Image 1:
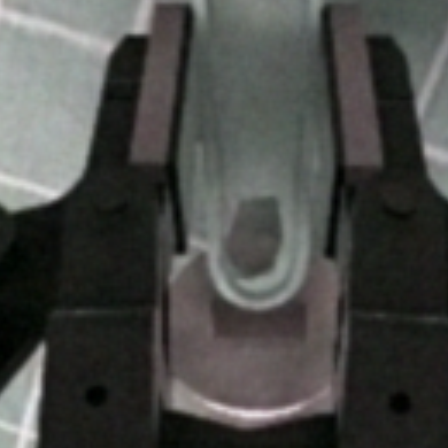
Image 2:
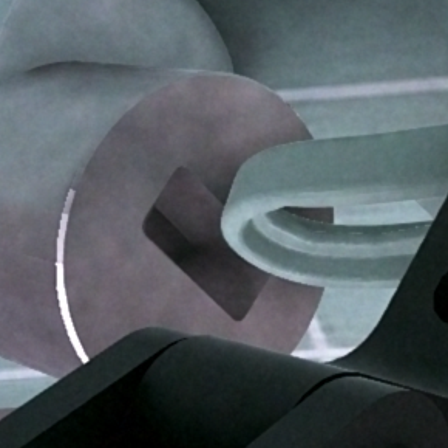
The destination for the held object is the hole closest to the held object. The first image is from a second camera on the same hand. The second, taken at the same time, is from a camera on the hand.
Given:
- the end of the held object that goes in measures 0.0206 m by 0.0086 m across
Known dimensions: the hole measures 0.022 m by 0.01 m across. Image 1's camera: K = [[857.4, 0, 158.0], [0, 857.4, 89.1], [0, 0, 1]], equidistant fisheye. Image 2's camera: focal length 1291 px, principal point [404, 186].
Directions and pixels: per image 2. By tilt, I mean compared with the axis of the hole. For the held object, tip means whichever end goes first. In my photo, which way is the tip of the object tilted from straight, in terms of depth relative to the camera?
Toward the camera

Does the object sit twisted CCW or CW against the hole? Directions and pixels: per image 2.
It sits twisted 2° CCW.

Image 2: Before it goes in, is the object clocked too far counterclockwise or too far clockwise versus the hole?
counterclockwise

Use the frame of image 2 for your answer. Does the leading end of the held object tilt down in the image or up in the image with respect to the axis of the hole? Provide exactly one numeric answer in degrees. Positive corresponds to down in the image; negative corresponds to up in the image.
13

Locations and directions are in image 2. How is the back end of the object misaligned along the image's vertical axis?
Tilted up

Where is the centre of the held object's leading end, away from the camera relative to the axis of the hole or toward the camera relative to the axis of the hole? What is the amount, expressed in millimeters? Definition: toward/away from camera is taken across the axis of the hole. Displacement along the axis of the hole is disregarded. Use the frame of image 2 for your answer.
Away, 1.2 mm

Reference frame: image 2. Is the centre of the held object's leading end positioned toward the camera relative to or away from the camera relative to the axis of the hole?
Away
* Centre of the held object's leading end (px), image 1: [257, 298]
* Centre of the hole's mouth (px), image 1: [258, 320]
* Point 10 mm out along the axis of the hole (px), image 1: [258, 297]
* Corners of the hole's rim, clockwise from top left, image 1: [209, 298], [310, 301], [309, 342], [205, 338]
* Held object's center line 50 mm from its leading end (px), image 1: [256, 100]
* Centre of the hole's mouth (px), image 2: [211, 245]
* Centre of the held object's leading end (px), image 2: [240, 224]
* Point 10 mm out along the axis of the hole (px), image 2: [263, 257]
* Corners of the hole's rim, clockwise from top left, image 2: [181, 161], [278, 263], [239, 325], [136, 226]
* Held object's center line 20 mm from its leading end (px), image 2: [369, 212]
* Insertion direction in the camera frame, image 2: [-0.73, -0.11, 0.67]
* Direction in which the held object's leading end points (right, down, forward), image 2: [-0.83, 0.09, 0.55]
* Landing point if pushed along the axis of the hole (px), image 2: [223, 221]
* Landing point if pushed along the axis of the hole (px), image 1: [257, 306]

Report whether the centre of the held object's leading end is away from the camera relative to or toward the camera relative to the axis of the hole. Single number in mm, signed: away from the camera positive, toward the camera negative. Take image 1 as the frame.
3.5
